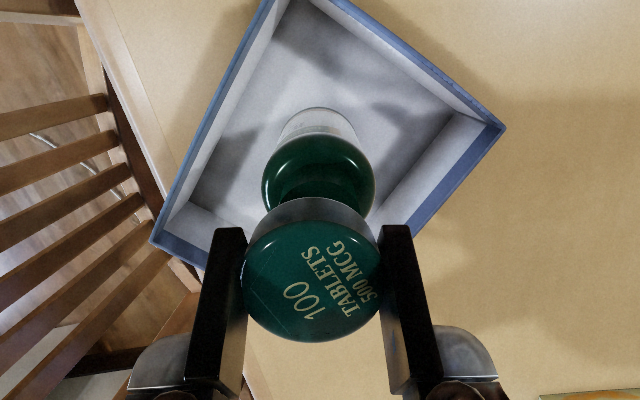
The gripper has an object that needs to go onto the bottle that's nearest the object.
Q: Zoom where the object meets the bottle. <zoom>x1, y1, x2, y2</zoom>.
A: <zoom>190, 150, 390, 350</zoom>
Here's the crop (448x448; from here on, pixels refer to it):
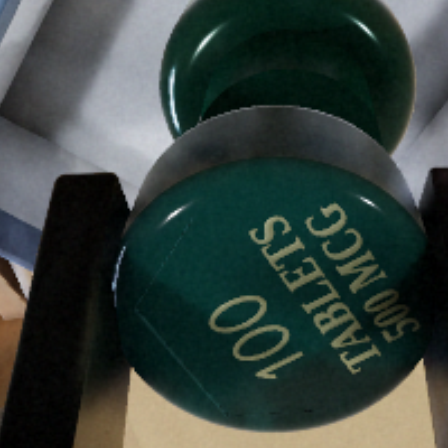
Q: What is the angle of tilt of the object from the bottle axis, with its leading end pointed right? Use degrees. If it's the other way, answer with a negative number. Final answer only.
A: -1
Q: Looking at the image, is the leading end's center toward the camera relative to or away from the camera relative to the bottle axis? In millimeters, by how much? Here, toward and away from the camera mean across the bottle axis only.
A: away, 2 mm
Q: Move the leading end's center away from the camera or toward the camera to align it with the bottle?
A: toward
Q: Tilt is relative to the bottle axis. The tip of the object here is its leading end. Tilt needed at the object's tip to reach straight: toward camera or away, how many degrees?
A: Toward, 2°
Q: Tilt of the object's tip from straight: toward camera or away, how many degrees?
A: Away, 2°
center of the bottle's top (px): [288, 157]
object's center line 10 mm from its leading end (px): [275, 276]
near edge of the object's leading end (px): [276, 102]
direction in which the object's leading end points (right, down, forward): [-0.02, -0.39, 0.92]
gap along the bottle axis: 19 mm
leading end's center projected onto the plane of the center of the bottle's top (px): [276, 166]
